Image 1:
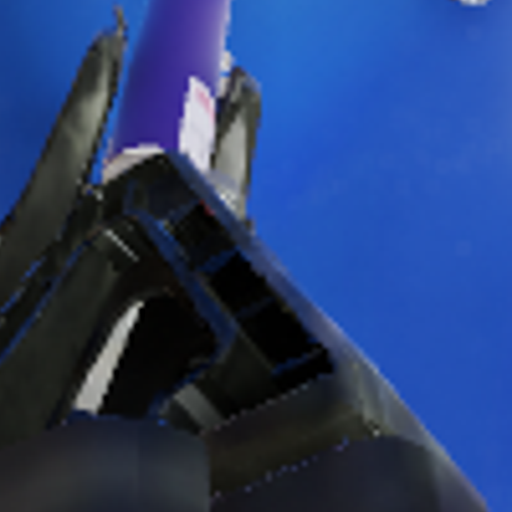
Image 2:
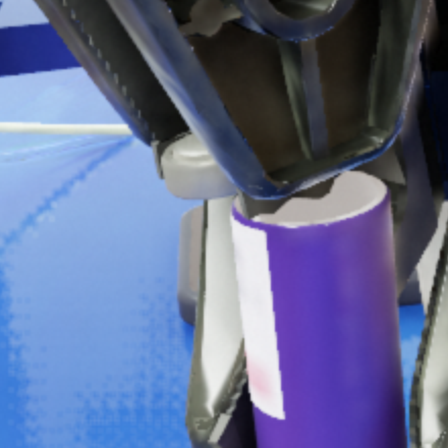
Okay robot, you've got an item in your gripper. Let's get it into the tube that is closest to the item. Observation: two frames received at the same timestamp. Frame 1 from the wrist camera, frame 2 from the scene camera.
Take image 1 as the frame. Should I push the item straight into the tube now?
Not yet. Tilt the item's tail end 4° left, pivoting on its leading end. Shift the item 6.8 mm left and 1.5 mm farther from the camera. Then slide it straight in.
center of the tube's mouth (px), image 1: (151, 187)
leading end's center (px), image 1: (207, 197)
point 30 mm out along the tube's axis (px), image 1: (123, 359)
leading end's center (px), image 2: (220, 180)
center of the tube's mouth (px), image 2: (310, 197)
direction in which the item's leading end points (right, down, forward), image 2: [0.21, 0.89, 0.41]
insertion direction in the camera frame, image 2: [0.14, 0.89, 0.43]
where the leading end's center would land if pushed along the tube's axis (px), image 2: (224, 207)
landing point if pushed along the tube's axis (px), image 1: (208, 185)
